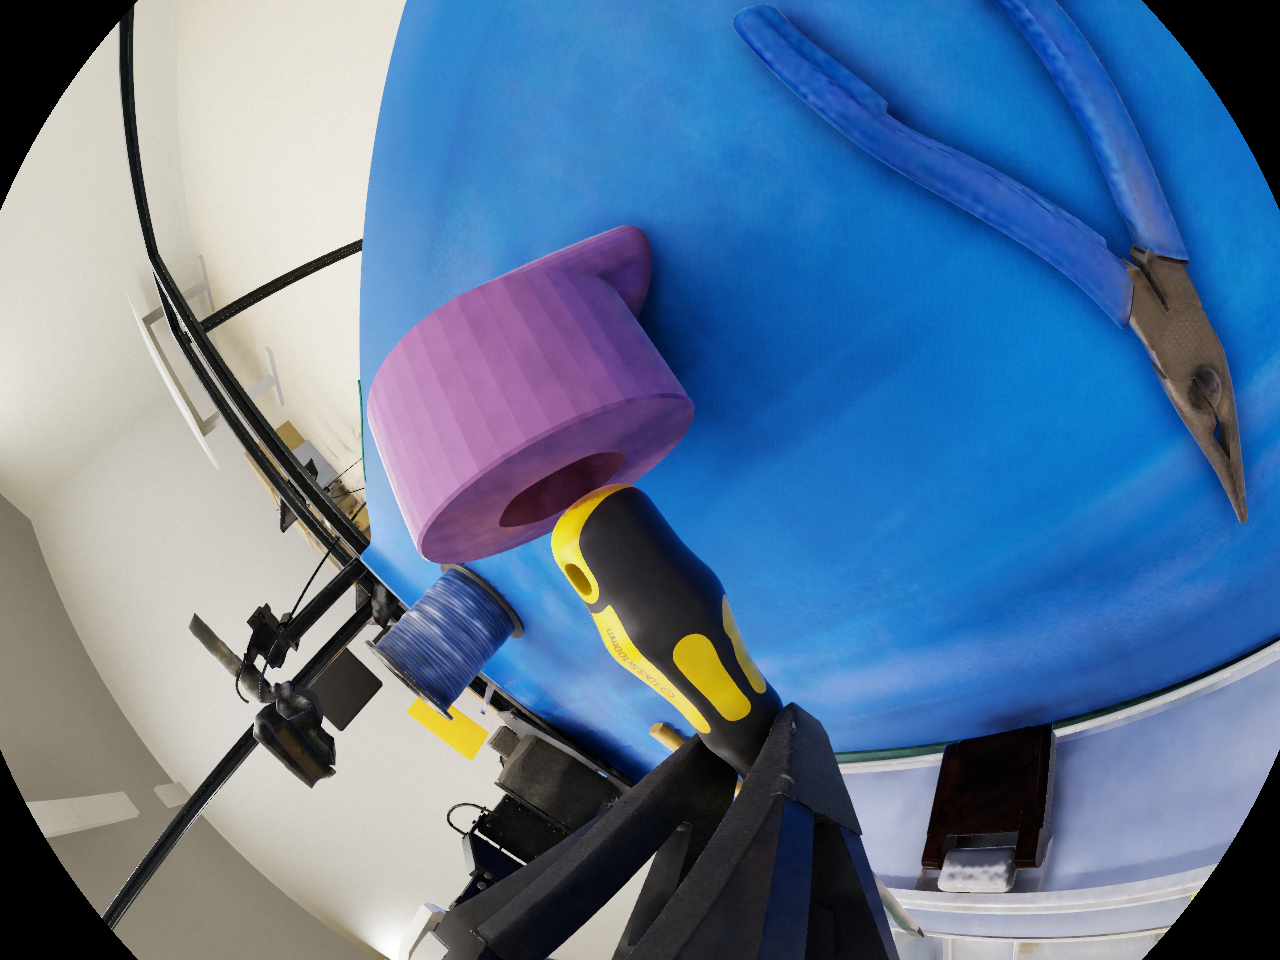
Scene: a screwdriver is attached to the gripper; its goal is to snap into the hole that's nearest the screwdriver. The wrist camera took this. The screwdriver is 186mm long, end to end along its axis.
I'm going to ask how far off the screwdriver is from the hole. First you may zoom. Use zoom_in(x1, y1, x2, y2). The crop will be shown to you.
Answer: zoom_in(360, 330, 920, 890)
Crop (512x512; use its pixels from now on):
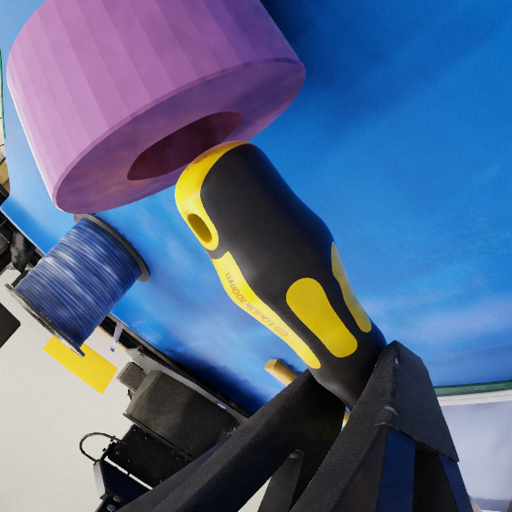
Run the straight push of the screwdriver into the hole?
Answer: No. Swing the screwdriver's tail end 5 degrees left and 7 degrees closer to the camera, pivoting on its leading end. Shift the screwdriver 2.8 mm left and 3.0 mm closer to the camera. Then slide it straight in.
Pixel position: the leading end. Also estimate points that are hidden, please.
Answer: (202, 153)
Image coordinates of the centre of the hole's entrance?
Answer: (185, 147)
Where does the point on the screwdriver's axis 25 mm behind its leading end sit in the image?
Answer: (263, 240)
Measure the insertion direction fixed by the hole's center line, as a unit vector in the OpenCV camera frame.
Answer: [-0.50, -0.84, 0.20]
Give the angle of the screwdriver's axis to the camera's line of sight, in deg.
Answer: 84
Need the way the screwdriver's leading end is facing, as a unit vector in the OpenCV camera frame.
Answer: [-0.57, -0.82, 0.07]
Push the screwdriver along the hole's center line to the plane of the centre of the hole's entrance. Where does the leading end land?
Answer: (197, 144)
